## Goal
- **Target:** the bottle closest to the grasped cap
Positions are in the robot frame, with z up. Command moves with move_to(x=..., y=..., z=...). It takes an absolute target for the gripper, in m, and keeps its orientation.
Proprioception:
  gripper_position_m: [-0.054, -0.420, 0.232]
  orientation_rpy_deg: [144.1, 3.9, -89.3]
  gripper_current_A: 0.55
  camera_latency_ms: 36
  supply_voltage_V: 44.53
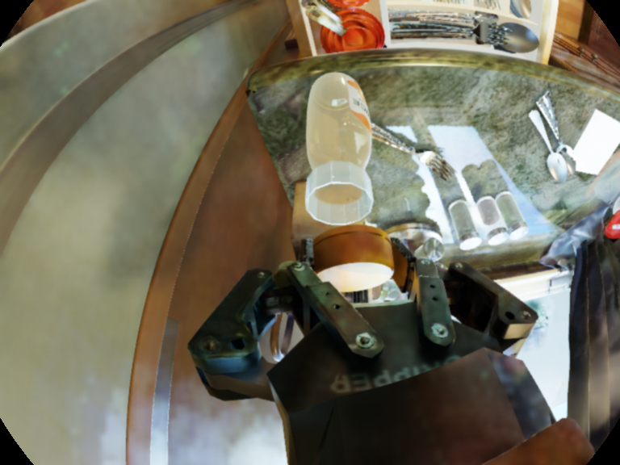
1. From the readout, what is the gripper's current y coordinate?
-0.420
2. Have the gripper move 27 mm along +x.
move_to(x=-0.027, y=-0.420, z=0.232)
